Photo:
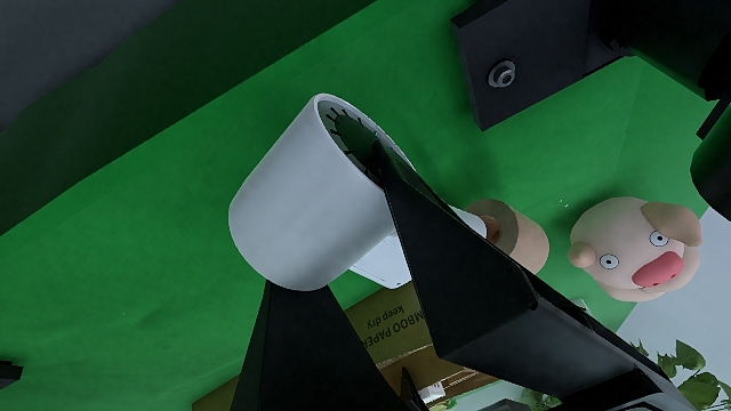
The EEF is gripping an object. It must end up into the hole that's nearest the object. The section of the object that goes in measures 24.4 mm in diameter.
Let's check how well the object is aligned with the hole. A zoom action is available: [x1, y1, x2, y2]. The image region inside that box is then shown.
[420, 190, 540, 310]
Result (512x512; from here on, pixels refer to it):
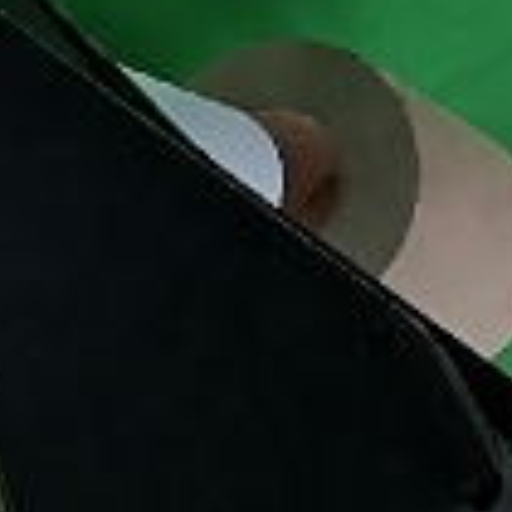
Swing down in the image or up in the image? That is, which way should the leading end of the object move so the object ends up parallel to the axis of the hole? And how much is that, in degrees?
3 degrees down
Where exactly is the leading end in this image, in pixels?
[208, 183]
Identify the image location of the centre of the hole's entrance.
[266, 183]
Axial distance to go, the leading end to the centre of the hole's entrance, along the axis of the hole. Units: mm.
16 mm
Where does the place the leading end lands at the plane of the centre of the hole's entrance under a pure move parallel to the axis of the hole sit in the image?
[258, 205]
